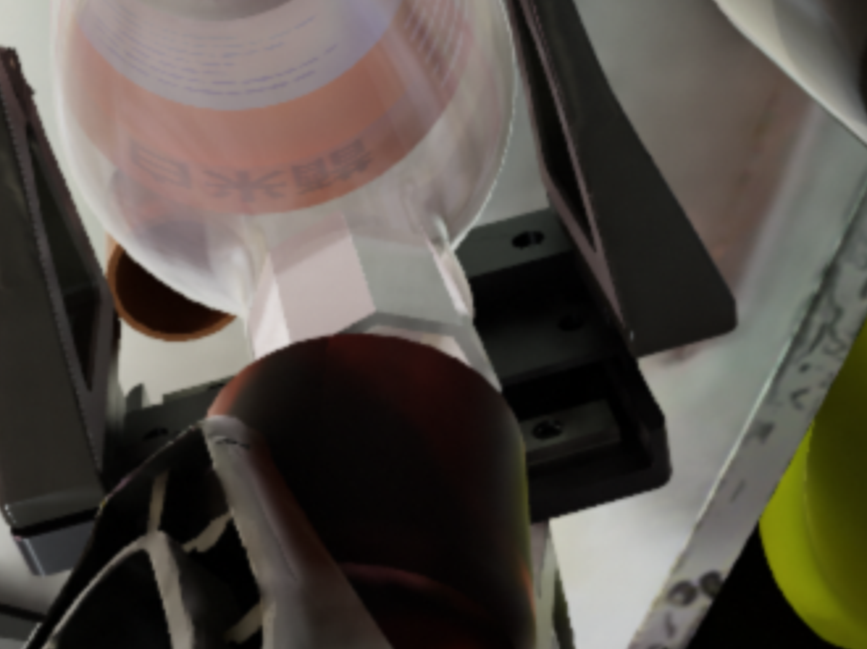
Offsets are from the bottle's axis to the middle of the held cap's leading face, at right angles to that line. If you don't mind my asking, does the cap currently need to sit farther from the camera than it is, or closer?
farther
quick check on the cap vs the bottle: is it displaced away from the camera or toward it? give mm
toward the camera, 6.5 mm
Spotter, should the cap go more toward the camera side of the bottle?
No
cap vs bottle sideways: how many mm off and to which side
3.6 mm, left
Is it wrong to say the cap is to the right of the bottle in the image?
Yes
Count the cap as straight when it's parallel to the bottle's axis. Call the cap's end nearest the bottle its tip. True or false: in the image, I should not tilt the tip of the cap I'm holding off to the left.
False
